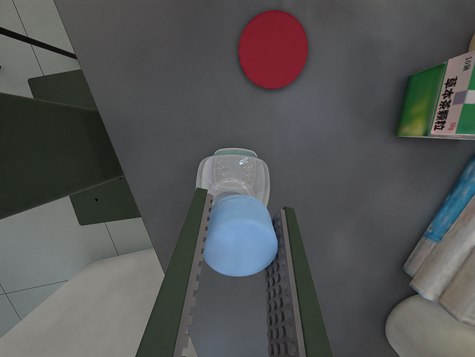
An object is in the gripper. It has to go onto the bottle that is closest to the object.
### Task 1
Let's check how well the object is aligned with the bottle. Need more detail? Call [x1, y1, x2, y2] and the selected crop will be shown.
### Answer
[180, 140, 320, 280]
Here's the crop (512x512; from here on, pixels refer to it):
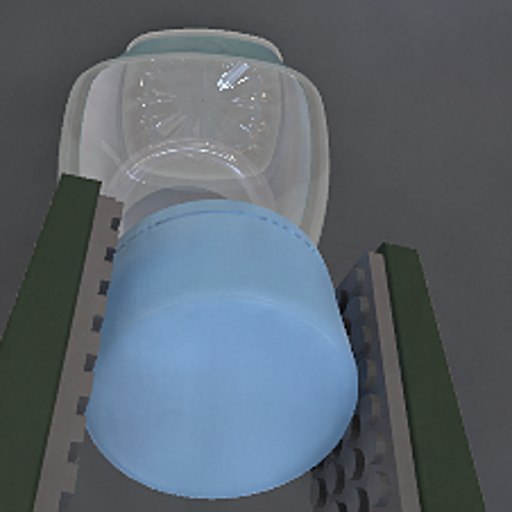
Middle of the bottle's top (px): (188, 224)
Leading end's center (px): (212, 299)
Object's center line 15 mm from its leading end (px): (219, 382)
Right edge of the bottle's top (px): (278, 229)
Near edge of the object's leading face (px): (221, 197)
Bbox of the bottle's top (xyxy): [101, 138, 276, 305]
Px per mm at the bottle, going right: 5.3
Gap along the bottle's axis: 38.0 mm
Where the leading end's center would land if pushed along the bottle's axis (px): (213, 210)
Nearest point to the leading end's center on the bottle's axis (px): (178, 318)
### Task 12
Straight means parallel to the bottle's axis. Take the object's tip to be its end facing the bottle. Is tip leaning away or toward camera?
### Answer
toward
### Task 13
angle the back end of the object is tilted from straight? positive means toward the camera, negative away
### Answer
-13°
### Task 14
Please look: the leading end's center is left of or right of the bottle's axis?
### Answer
Right
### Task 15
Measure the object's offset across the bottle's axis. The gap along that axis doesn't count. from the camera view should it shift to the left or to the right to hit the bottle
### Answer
to the left
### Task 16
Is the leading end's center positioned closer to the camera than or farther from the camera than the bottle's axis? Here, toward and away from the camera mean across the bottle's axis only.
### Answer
Closer
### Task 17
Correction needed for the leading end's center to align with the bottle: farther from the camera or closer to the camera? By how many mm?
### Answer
Farther, 3.1 mm
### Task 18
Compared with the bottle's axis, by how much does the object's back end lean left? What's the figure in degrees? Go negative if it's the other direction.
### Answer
-4
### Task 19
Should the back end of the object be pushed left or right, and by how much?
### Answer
Left, 4°
